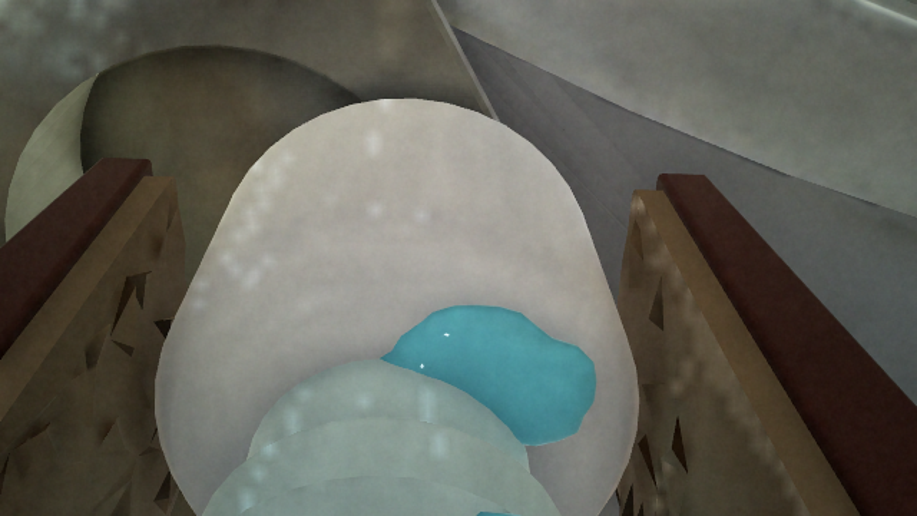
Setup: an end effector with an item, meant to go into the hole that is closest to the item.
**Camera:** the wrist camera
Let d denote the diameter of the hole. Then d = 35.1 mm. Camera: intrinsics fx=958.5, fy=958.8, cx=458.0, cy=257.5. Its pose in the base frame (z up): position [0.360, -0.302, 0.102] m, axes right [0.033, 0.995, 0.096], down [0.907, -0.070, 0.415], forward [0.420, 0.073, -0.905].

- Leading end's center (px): (405, 281)
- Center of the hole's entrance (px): (226, 255)
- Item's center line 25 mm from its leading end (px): (396, 471)
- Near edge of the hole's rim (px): (237, 46)
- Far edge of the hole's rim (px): (217, 430)
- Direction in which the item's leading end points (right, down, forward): [-0.03, -0.42, 0.91]
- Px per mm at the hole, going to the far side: 10.8
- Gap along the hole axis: 4 mm

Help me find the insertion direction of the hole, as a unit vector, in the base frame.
[0.00, 0.00, -1.00]

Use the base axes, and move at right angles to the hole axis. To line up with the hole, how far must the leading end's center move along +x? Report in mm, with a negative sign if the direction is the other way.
-2

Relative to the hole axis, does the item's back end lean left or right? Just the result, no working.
Left

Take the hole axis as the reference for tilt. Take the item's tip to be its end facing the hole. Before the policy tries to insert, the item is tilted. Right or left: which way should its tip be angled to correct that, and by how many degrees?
Left, 4 degrees

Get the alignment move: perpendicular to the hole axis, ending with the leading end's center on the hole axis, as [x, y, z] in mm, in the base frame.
[-1.9, -14.8, 0.0]

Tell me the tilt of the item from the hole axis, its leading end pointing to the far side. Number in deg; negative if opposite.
-1

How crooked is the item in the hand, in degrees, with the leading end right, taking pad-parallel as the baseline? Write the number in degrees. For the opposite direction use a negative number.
0

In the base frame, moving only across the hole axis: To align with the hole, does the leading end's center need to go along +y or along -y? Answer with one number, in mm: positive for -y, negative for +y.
+15
